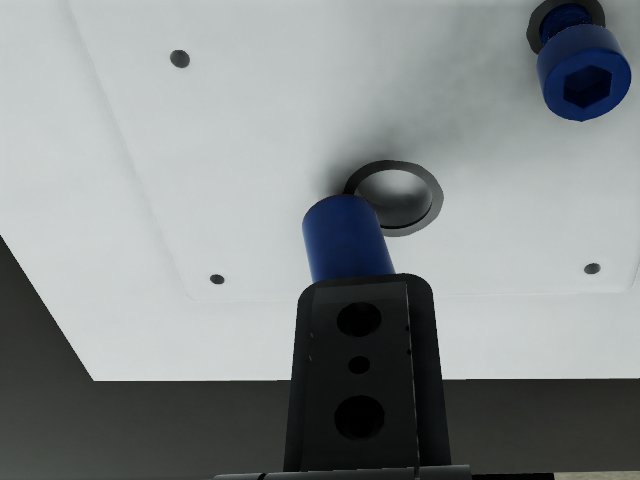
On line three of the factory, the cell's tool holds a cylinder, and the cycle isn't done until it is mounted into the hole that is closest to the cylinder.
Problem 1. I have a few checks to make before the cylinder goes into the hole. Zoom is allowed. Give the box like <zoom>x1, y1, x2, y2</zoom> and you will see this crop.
<zoom>170, 50, 500, 380</zoom>
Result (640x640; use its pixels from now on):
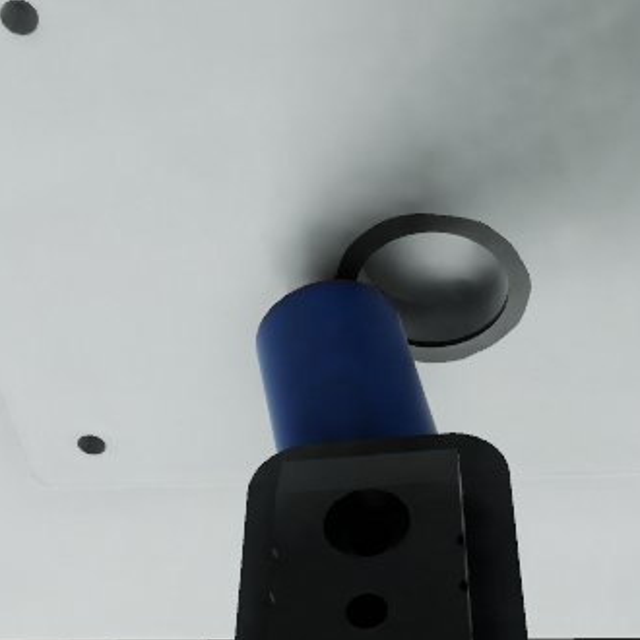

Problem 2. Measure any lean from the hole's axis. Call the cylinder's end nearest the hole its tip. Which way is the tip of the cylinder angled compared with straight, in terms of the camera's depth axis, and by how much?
Away from the camera, 2°

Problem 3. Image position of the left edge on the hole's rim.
[354, 289]

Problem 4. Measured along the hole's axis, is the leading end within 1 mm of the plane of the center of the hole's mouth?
no

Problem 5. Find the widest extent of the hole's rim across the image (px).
152 px

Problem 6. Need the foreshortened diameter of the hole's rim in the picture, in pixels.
115 px

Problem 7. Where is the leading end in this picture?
[327, 334]

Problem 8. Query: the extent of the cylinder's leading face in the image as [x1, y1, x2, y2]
[255, 276, 399, 388]

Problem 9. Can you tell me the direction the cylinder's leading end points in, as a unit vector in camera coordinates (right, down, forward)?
[-0.15, -0.66, 0.73]

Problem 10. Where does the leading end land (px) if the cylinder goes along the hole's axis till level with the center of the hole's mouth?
[330, 300]

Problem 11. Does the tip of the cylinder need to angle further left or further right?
Further right

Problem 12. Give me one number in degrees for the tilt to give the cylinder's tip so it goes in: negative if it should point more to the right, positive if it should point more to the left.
-13°

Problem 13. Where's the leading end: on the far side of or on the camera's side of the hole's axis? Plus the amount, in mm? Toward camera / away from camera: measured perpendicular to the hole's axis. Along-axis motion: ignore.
far side, 1.9 mm

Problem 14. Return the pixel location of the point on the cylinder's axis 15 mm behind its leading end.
[352, 429]

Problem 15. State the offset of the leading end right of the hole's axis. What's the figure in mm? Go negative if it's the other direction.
-11.4

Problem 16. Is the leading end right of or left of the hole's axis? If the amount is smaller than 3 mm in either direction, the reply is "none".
left

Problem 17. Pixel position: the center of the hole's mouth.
[431, 292]
